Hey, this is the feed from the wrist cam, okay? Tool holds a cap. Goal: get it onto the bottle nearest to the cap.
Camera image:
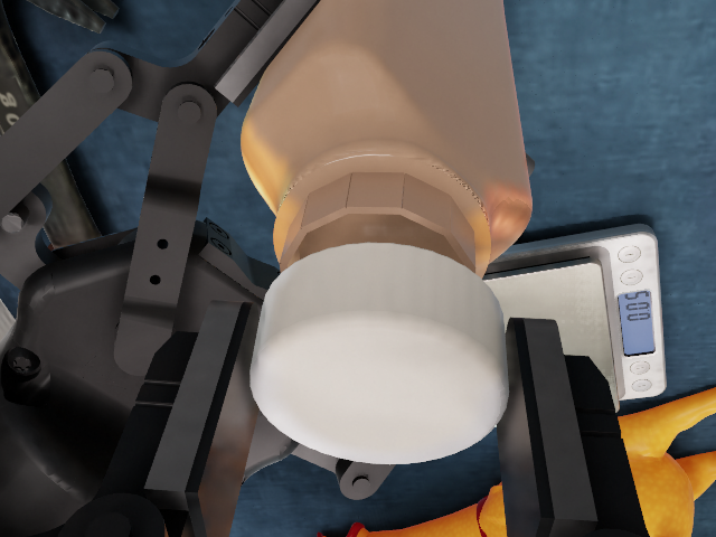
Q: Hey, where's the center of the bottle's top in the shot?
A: (377, 285)
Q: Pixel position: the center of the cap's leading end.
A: (382, 325)
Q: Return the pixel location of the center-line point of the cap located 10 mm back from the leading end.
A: (379, 374)
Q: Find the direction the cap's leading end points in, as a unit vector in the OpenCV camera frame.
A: [0.08, -0.74, 0.67]
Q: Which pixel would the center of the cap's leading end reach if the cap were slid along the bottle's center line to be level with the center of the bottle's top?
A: (386, 287)
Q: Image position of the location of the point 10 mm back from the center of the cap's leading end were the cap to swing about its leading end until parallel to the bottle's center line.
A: (378, 370)
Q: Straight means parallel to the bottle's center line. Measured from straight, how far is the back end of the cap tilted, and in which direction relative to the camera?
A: 7°, away from the camera
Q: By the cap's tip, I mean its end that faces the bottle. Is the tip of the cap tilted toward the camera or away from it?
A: toward
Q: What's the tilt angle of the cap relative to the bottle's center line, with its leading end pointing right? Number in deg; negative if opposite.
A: -1
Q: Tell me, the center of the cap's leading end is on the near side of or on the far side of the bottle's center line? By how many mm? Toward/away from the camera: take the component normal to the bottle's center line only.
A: 0.2 mm to the far side
